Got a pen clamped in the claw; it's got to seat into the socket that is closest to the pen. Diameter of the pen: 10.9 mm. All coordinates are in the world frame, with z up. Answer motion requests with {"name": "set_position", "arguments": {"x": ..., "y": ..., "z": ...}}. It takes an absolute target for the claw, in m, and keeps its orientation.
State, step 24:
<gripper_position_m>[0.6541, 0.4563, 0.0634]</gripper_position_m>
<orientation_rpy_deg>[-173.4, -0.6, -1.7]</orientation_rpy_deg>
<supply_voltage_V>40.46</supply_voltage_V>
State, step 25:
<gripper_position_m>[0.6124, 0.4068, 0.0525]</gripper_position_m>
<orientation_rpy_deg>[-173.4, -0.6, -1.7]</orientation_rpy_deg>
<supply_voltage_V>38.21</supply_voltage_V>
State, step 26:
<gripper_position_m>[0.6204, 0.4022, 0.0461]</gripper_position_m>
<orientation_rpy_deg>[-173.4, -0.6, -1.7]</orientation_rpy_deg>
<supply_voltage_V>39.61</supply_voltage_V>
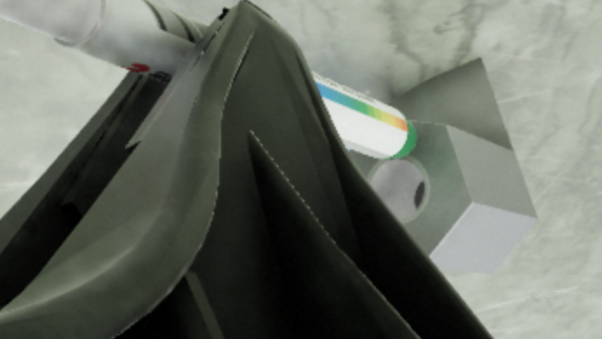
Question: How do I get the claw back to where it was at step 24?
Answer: {"name": "set_position", "arguments": {"x": 0.6541, "y": 0.4563, "z": 0.0634}}
